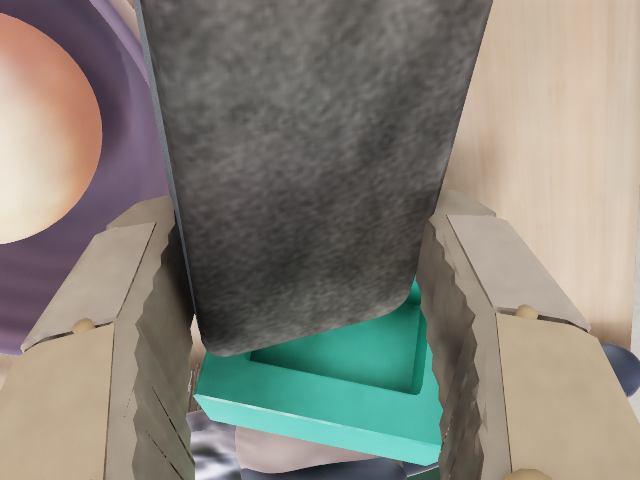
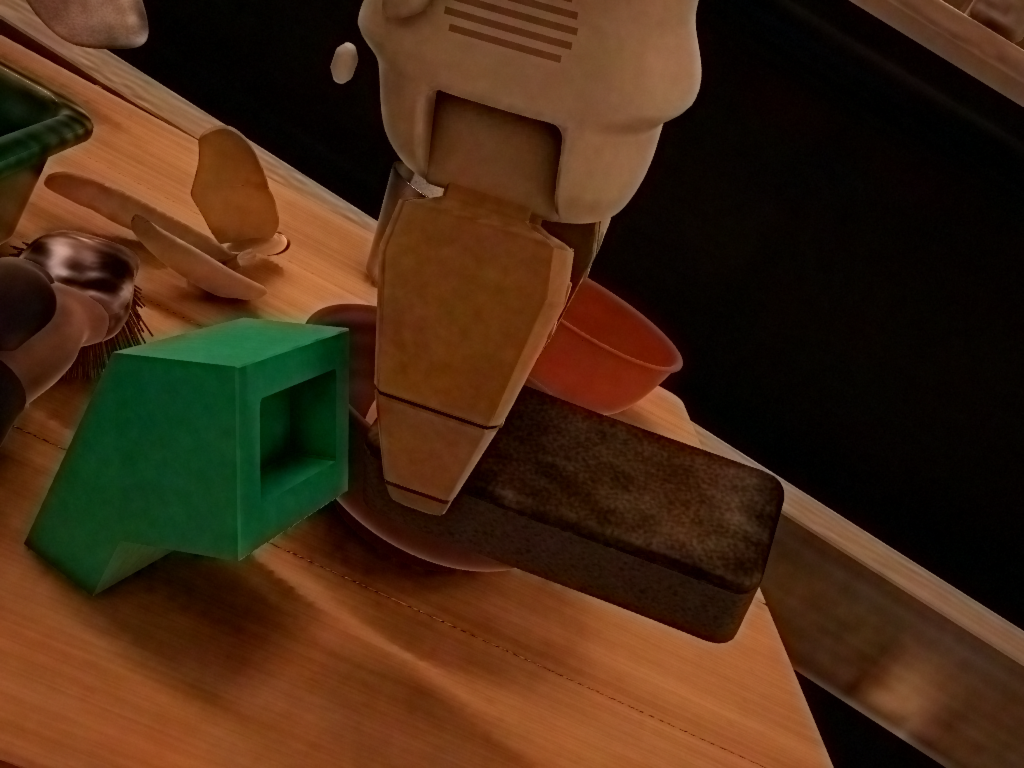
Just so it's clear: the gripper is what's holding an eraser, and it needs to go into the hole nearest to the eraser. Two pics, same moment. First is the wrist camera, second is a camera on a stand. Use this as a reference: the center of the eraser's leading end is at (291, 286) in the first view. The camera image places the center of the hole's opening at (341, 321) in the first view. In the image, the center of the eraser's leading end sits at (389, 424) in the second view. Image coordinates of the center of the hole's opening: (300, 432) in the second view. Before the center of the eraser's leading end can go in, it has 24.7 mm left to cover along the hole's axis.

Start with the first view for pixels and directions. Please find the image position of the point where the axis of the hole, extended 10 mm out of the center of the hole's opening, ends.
(344, 309)
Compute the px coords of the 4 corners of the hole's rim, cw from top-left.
(269, 252), (433, 285), (421, 396), (241, 359)
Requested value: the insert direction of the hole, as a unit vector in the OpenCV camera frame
[-0.06, 0.44, 0.90]
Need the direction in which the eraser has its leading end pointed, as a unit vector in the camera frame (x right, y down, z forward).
[-0.05, 0.65, 0.76]
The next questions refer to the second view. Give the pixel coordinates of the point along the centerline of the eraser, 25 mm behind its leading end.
(458, 450)
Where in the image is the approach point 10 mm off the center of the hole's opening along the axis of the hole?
(328, 436)
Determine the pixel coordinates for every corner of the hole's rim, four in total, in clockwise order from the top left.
(259, 399), (336, 368), (336, 461), (260, 504)
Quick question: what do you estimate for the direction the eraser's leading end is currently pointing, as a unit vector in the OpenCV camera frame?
[-0.93, -0.33, 0.18]
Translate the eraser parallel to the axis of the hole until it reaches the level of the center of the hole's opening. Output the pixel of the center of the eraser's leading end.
(322, 415)
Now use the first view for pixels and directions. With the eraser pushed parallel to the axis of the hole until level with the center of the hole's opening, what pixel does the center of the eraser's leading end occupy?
(290, 318)
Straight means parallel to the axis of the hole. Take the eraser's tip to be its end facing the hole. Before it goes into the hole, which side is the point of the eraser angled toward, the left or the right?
It's angled toward the right.
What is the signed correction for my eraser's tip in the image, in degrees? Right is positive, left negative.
-2.2°
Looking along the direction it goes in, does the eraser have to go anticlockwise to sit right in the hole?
No
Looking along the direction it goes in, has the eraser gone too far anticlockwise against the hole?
Yes
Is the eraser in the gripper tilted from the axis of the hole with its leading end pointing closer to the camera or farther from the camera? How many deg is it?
14.4° closer
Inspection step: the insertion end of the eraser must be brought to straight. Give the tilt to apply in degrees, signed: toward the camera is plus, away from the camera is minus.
-14.4°
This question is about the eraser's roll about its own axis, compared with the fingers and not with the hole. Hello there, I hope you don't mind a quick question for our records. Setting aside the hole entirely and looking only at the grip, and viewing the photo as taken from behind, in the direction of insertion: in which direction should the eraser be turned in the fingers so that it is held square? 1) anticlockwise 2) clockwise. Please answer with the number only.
2
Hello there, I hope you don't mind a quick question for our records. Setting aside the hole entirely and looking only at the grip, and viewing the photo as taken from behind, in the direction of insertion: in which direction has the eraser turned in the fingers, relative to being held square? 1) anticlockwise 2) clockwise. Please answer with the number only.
1
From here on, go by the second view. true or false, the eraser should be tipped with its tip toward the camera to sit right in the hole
false
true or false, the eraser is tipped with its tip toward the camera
true
